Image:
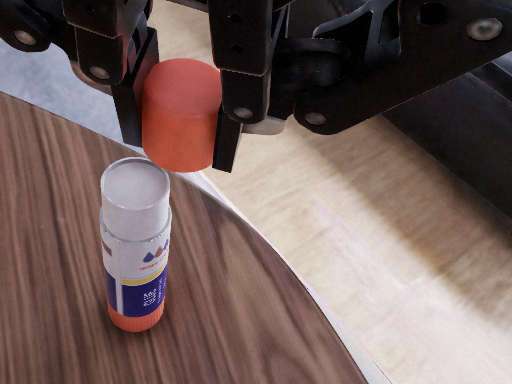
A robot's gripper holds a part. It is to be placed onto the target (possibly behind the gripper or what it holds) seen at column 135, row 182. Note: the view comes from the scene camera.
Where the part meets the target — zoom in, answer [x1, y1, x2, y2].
[70, 30, 300, 260]
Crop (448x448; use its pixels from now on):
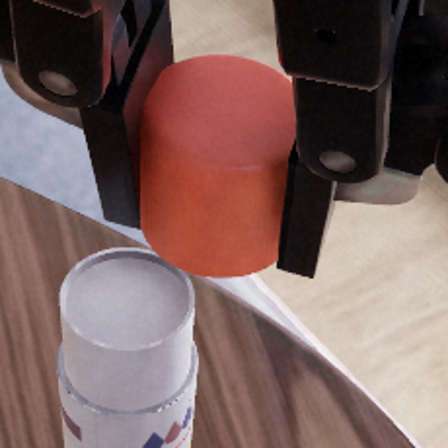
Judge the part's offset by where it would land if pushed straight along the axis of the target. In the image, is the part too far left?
No
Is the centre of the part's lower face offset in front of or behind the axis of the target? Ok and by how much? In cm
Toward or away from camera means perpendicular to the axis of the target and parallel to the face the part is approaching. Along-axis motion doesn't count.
Behind, 0.5 cm
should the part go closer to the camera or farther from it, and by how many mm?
closer to the camera, 5 mm
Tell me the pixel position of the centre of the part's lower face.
[219, 219]
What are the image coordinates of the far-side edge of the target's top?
[131, 246]
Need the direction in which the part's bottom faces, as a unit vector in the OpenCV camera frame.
[-0.16, 0.61, 0.78]
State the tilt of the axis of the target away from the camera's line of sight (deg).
39°
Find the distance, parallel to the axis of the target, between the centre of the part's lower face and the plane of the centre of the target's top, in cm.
1.7 cm
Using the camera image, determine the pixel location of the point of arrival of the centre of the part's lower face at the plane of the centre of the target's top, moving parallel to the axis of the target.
[213, 281]
